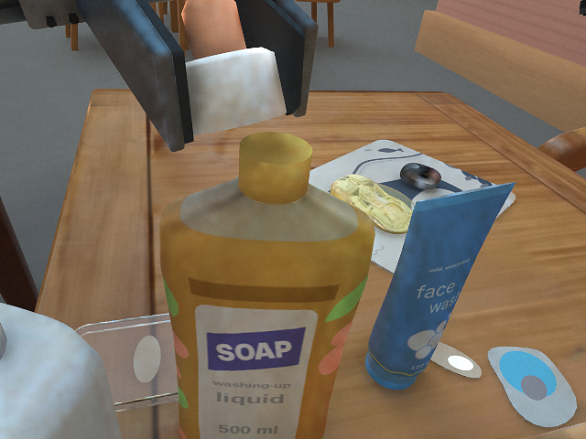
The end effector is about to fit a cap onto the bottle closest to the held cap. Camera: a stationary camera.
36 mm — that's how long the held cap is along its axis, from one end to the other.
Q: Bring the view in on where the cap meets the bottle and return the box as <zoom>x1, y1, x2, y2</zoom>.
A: <zoom>50, 0, 360, 310</zoom>
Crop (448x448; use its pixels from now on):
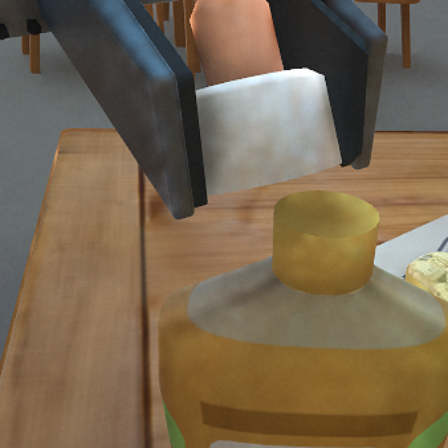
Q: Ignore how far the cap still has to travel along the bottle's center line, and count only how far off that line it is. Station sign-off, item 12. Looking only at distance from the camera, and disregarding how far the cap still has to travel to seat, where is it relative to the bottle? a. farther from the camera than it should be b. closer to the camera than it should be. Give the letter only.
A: b
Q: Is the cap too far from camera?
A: No
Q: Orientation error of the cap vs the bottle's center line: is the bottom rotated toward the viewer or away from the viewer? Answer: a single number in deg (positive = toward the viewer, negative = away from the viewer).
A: 17
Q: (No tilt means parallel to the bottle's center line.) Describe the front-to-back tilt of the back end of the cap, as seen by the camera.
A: Leaning away from the camera
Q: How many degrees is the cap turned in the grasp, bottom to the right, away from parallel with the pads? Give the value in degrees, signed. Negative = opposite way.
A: -1
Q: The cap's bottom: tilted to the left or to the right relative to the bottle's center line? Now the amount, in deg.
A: right, 17°
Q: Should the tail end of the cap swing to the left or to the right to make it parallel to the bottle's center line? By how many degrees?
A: right, 17°
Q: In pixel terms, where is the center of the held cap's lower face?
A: (270, 177)
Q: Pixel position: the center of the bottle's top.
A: (327, 212)
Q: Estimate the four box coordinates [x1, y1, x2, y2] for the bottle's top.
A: [273, 190, 379, 238]
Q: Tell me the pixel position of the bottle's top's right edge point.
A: (379, 216)
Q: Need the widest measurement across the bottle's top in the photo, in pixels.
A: 106 px
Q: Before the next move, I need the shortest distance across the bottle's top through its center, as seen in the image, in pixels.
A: 47 px
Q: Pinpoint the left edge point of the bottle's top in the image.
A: (273, 208)
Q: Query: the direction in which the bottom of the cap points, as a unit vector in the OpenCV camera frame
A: [0.21, 0.92, 0.32]
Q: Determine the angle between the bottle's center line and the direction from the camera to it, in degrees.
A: 64°
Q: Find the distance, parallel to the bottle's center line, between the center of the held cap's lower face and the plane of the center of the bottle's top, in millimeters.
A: 11.6 mm
